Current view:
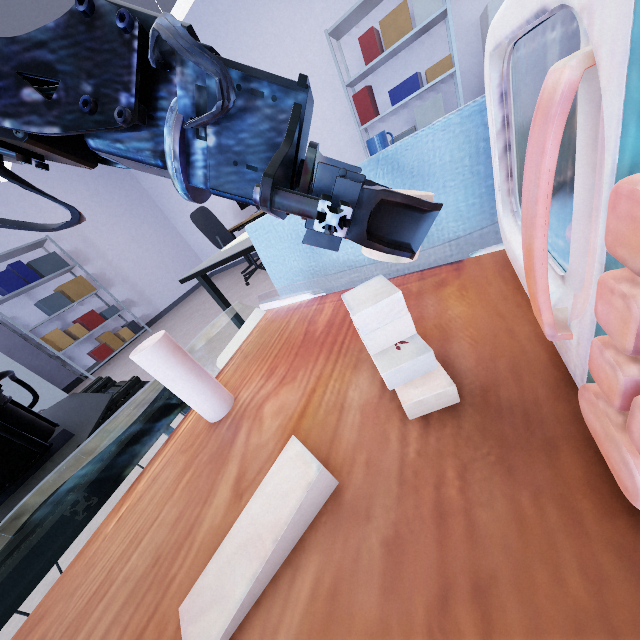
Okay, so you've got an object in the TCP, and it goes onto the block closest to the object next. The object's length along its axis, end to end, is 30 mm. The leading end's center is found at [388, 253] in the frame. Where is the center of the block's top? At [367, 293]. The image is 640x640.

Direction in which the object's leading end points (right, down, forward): [-0.04, 0.84, 0.54]
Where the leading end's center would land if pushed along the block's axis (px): [398, 280]
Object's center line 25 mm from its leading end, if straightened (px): [372, 208]
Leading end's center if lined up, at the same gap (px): [356, 268]
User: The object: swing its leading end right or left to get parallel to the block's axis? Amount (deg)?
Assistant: Right, 29 deg
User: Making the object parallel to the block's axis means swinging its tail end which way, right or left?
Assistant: Left
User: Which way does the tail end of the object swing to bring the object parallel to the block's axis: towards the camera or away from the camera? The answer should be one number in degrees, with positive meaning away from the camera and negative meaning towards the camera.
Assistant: -2
